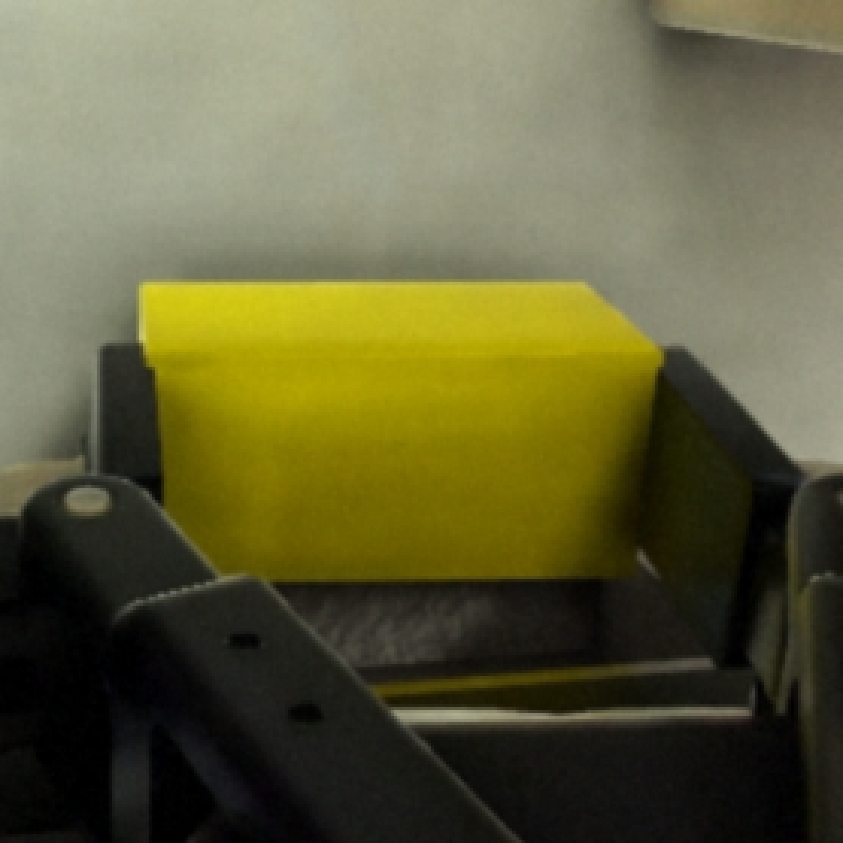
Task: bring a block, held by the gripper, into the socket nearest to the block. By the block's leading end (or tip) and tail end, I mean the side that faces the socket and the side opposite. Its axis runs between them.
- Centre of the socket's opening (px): [423, 606]
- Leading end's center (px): [371, 528]
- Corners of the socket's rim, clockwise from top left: [142, 563], [608, 532], [742, 654], [186, 701]
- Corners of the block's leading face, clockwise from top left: [139, 483], [562, 479], [636, 580], [143, 586]
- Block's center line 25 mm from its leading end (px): [382, 346]
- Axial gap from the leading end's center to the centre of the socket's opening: 3.8 mm
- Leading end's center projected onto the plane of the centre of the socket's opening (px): [369, 555]
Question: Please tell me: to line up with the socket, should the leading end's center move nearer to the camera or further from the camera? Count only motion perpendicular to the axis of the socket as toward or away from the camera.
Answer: Nearer
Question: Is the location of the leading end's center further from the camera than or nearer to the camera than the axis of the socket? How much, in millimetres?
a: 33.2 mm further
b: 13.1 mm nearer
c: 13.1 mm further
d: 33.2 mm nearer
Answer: c
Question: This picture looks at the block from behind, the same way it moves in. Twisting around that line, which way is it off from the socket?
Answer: Clockwise.
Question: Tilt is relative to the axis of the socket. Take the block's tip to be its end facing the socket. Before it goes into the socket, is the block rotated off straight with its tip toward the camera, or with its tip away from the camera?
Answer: It's rotated with its tip away from the camera.
